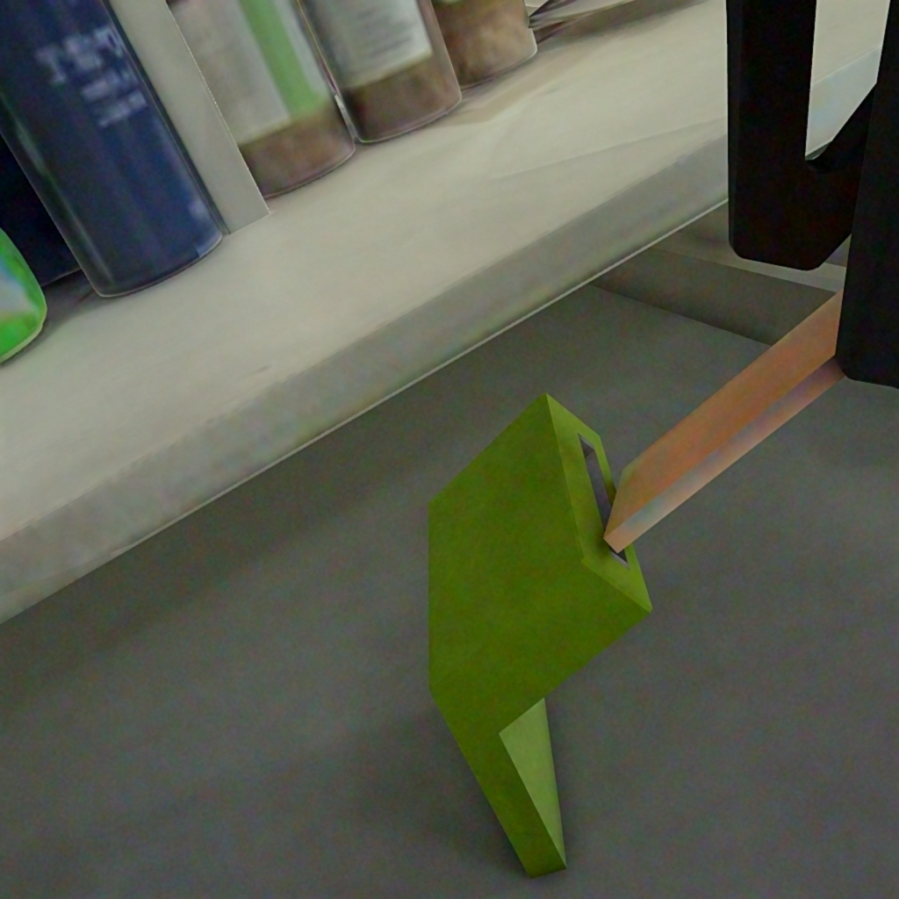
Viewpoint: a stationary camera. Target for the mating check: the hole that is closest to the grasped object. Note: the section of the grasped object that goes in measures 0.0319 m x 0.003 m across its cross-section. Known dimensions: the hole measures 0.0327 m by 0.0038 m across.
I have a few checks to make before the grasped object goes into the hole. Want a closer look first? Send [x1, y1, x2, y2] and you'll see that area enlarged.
[449, 280, 899, 730]
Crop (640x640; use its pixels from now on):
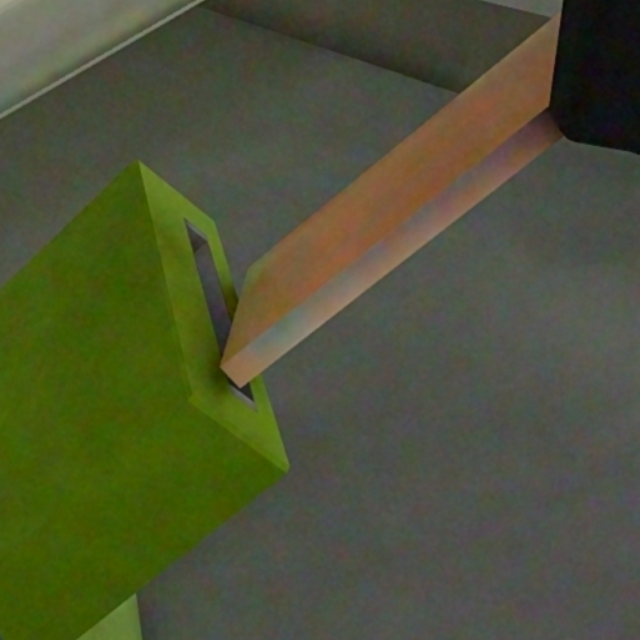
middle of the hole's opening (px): (217, 305)
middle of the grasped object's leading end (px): (243, 323)
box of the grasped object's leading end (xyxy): [219, 269, 262, 388]
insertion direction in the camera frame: [-0.66, 0.65, 0.38]
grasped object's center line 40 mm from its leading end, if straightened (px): (533, 73)
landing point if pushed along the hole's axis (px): (229, 335)
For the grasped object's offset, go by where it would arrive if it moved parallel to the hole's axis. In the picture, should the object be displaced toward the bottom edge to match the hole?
No
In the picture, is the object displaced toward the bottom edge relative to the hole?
Yes
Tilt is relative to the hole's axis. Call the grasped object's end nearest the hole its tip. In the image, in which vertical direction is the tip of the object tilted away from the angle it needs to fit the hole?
Up
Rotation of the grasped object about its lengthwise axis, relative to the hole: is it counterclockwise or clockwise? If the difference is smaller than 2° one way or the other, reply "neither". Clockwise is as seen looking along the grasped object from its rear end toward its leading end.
clockwise
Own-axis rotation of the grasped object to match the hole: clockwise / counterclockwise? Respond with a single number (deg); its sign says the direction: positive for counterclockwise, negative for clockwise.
+20.9
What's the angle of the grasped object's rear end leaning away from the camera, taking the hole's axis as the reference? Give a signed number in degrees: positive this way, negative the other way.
+0.3
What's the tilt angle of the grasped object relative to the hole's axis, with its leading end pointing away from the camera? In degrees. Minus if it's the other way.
-0.3
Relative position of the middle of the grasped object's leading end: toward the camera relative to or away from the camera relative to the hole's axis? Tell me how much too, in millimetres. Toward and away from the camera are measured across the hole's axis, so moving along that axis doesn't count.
toward, 4 mm
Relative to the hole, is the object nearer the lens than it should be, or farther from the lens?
Nearer
